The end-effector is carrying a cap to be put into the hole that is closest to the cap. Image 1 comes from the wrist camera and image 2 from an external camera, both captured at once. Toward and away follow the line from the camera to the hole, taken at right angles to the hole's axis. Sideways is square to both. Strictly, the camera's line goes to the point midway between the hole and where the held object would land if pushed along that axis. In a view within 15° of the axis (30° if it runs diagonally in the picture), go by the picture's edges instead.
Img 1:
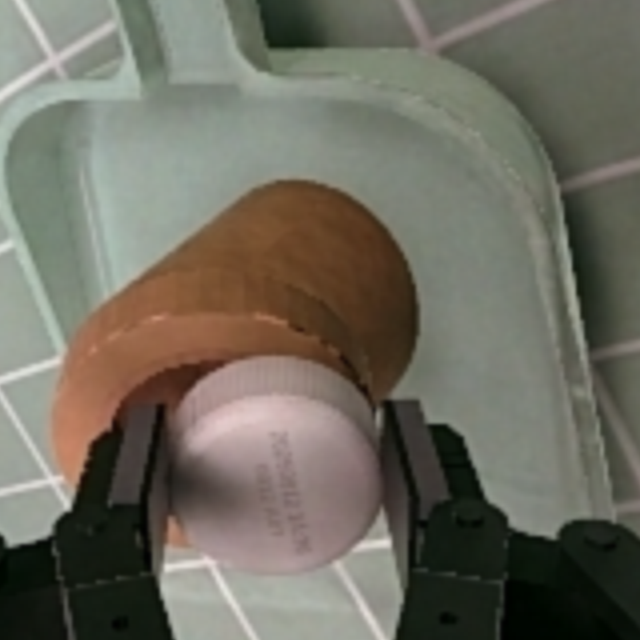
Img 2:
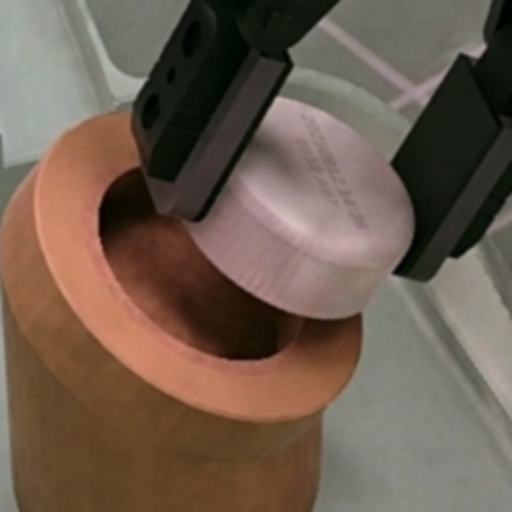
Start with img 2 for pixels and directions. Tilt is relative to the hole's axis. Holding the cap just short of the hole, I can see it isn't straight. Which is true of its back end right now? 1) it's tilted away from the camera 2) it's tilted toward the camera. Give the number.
1
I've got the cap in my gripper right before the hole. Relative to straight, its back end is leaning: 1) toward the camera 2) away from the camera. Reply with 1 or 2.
2
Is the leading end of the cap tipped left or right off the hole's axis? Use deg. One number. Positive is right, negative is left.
5
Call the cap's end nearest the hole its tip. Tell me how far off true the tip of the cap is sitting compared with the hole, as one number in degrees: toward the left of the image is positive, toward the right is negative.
-5°
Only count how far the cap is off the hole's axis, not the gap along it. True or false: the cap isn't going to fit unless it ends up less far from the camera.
True
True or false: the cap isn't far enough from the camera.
False
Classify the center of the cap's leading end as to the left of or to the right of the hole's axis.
Right
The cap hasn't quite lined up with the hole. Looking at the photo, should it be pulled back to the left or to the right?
It should be pulled back to the left.
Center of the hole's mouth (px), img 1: x=214, y=441
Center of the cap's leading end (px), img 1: x=273, y=444
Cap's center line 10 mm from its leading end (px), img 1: x=274, y=475
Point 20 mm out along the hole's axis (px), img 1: x=212, y=516
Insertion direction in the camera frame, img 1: [0.00, -0.55, 0.84]
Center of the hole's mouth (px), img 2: x=203, y=260
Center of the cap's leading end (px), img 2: x=275, y=234
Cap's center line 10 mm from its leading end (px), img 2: x=303, y=196
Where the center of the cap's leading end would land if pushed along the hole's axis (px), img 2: x=257, y=254
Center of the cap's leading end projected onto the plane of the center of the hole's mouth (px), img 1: x=272, y=422
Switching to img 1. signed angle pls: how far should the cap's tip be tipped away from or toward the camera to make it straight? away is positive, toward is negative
-8°
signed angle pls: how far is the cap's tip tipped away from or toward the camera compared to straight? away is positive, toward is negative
+8°
